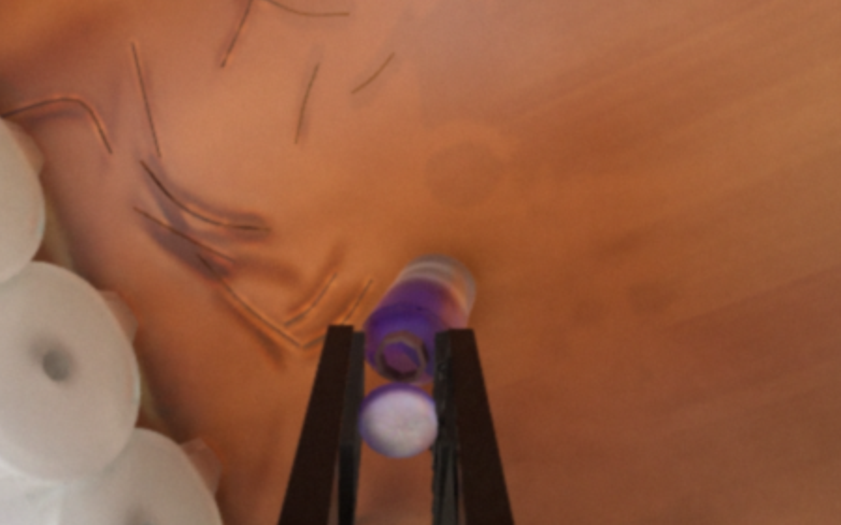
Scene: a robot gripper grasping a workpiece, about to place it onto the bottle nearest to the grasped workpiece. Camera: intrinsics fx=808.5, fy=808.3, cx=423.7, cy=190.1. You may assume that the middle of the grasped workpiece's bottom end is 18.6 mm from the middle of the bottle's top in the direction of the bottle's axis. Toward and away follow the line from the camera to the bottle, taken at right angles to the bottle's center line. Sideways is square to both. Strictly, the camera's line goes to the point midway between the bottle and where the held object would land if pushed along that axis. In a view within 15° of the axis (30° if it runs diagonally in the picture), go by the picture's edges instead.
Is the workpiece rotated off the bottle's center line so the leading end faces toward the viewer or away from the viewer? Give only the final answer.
away
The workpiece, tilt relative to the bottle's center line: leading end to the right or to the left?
left
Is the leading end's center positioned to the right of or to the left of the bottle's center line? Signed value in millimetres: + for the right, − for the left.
5
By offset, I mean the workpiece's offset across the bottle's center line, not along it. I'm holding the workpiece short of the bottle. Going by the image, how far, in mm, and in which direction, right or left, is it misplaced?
5 mm, right
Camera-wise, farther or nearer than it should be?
Farther
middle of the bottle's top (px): (399, 361)
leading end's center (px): (398, 412)
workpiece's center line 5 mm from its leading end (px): (398, 423)
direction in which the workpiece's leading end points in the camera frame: [-0.02, -0.25, 0.97]
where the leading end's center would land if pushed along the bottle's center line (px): (415, 373)
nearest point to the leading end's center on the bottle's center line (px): (381, 398)
